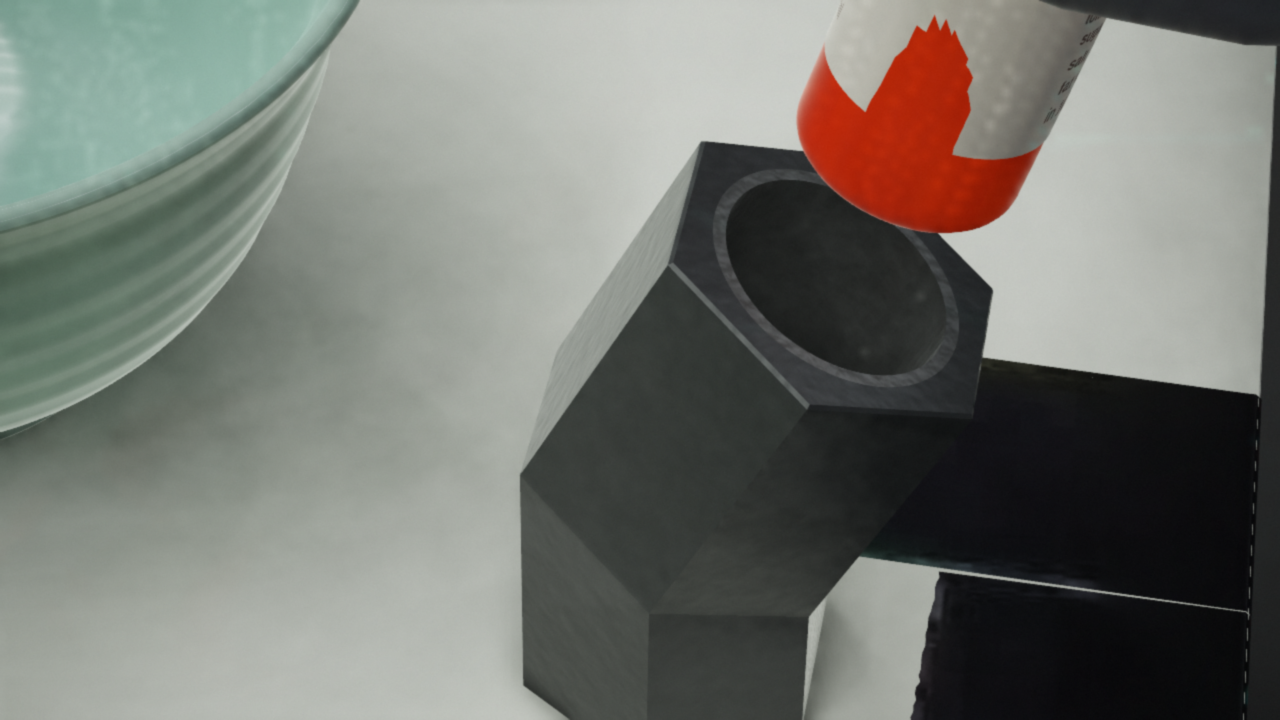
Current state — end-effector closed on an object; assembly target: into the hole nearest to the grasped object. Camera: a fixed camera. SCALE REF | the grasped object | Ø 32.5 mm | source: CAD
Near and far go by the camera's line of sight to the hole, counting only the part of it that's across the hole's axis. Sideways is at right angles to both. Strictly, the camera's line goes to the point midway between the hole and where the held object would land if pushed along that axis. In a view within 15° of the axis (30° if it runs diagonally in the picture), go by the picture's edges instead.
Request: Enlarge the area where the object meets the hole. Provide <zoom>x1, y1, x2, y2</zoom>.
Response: <zoom>520, 0, 1090, 570</zoom>
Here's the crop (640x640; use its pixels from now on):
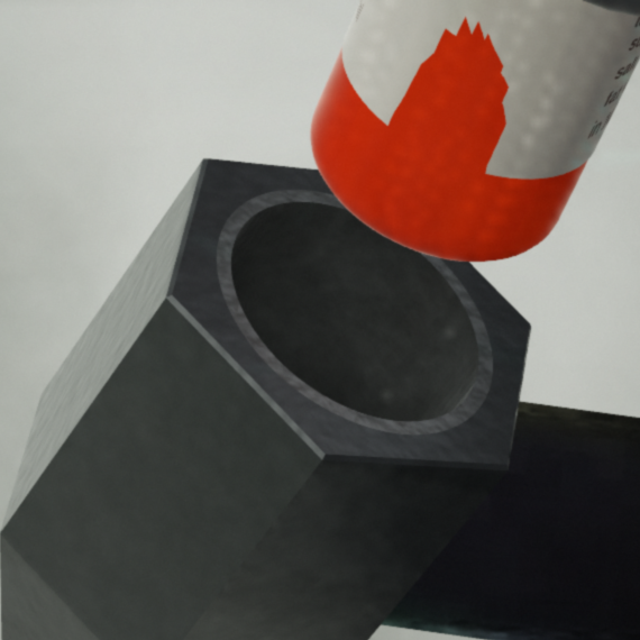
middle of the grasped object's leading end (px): (426, 187)
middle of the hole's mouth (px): (356, 309)
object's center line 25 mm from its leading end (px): (500, 23)
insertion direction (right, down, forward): [-0.44, 0.62, 0.65]
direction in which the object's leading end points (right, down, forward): [-0.30, 0.73, 0.61]
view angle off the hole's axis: 52°
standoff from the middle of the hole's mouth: 27 mm
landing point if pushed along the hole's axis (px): (319, 329)
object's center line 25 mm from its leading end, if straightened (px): (531, 46)
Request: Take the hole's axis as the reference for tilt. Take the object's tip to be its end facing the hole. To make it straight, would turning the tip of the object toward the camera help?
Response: No
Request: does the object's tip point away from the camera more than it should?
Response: no
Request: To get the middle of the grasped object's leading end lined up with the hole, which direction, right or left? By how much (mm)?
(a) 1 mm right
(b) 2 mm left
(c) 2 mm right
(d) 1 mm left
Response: c
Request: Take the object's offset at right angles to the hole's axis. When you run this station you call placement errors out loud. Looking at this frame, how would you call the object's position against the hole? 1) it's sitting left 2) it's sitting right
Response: 1
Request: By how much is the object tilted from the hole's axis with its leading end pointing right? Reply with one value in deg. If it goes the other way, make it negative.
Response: 10
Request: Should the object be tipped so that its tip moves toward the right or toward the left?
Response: Its tip should move toward the left.
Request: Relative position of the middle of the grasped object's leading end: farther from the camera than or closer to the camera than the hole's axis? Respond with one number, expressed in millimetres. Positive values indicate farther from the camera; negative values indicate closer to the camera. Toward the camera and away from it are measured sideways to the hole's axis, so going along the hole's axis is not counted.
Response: -8
